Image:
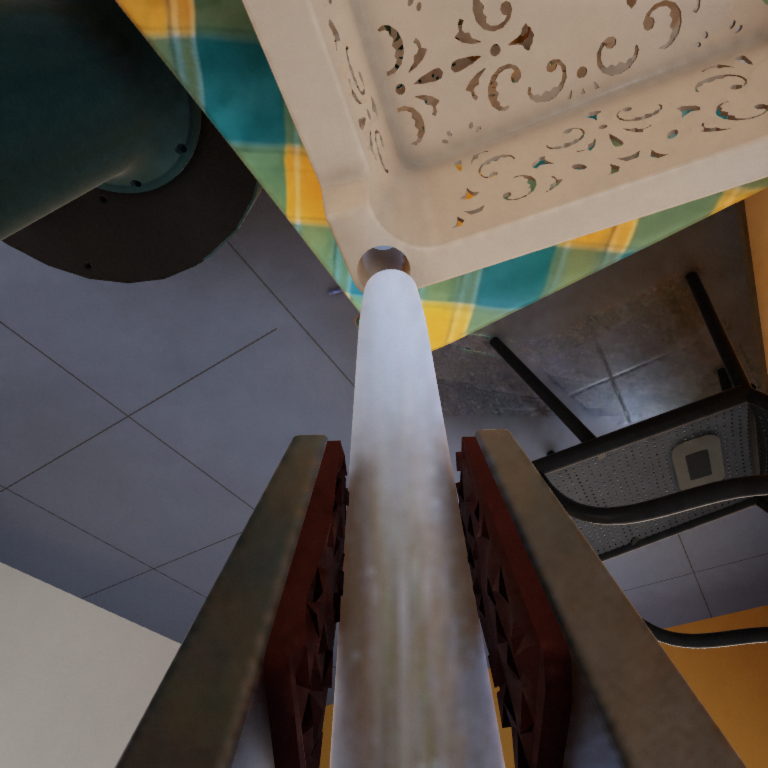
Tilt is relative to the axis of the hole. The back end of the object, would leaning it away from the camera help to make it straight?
Yes
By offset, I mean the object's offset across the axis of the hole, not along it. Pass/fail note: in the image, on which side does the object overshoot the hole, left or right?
Right
